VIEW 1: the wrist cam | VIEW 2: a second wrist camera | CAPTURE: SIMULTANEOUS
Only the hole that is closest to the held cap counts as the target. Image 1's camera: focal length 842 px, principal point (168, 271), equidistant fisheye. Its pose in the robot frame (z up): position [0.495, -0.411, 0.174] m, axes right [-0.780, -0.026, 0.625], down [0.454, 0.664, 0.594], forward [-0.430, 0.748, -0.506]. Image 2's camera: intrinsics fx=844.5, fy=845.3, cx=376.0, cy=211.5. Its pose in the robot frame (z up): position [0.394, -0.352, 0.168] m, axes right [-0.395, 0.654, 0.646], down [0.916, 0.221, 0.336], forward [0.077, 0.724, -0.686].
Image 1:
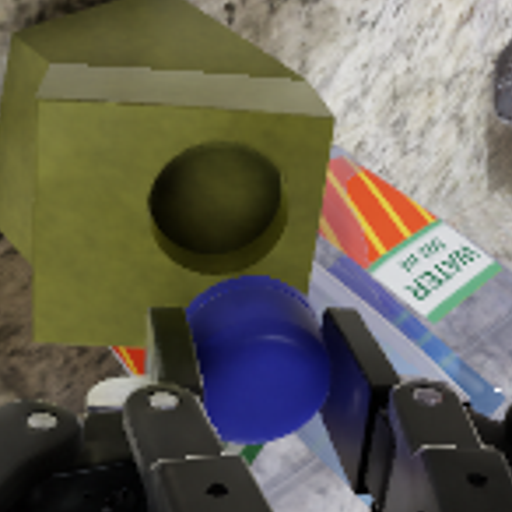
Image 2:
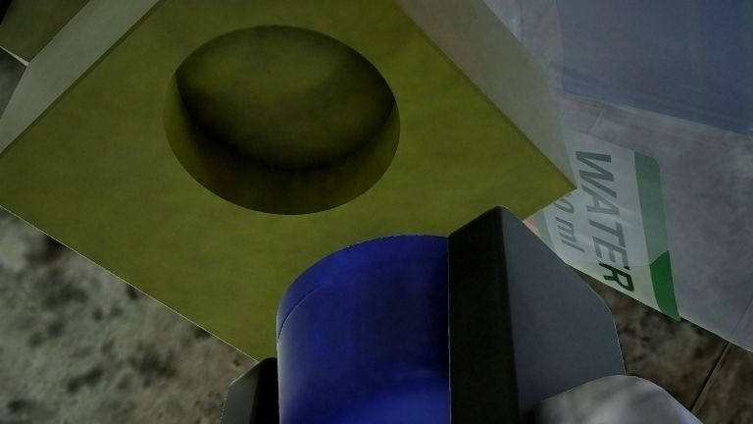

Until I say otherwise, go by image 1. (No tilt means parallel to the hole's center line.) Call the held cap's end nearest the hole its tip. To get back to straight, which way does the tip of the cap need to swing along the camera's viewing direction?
Away from the camera
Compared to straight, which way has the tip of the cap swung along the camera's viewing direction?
Toward the camera
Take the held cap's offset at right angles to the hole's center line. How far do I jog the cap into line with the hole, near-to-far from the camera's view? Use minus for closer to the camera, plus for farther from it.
-18.3 mm
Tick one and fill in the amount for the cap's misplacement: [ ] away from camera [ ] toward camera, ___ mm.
Away from camera, 18.3 mm
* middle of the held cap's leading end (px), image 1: (246, 338)
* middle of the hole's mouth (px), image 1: (218, 210)
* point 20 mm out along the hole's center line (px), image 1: (227, 248)
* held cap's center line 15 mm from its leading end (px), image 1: (256, 383)
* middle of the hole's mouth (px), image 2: (282, 129)
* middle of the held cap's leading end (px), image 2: (401, 317)
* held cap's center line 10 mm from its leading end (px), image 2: (411, 386)
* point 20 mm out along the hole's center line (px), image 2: (272, 229)
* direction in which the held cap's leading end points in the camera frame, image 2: [-0.09, -0.71, 0.70]
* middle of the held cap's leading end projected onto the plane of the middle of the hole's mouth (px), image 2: (394, 179)
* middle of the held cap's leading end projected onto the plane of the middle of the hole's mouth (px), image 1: (233, 280)
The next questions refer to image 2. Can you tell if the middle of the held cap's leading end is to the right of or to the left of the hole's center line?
right
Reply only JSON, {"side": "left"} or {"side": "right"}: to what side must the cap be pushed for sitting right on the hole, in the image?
{"side": "left"}
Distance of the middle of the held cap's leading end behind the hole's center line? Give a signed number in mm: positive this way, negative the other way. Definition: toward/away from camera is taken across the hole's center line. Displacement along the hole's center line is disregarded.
8.7
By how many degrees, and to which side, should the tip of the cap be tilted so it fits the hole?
4.3° to the right
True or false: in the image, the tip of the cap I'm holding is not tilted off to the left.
False
